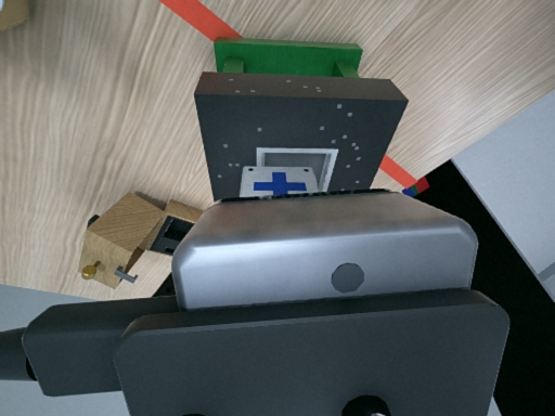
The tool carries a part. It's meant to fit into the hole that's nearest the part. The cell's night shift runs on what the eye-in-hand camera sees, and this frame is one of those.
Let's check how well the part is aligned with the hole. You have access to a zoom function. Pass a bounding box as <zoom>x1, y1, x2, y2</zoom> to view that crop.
<zoom>200, 100, 370, 270</zoom>
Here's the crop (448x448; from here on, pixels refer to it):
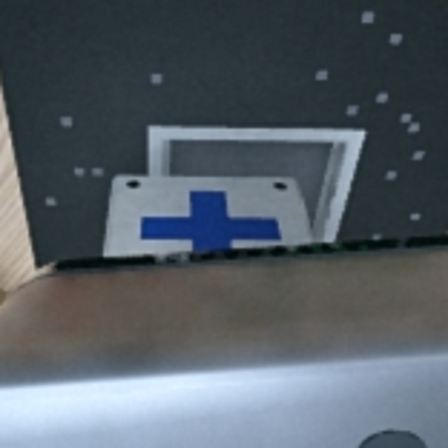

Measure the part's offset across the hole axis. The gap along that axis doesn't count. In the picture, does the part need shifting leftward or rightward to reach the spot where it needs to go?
It needs shifting rightward.

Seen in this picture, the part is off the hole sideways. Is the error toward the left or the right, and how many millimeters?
Toward the left, 14 mm

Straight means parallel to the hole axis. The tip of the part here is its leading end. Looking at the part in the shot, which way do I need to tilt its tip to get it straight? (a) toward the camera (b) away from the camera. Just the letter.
a

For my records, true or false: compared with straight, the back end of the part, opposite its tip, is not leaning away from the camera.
True

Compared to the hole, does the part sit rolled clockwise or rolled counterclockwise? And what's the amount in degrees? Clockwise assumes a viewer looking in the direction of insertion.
1 deg counterclockwise

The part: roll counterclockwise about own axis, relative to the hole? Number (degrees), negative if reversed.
1

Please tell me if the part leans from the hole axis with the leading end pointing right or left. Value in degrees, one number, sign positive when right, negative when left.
0

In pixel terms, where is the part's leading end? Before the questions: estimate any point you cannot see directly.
[202, 247]

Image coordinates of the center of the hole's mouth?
[246, 210]

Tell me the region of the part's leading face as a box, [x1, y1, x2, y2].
[112, 172, 298, 309]

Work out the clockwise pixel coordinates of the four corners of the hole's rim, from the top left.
[163, 139], [347, 142], [314, 268], [161, 268]

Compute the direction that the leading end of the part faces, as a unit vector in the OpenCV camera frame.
[-0.04, -0.66, 0.75]

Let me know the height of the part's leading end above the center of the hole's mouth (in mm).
14

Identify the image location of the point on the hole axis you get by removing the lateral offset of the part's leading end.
[251, 244]

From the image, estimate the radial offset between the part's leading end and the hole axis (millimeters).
14
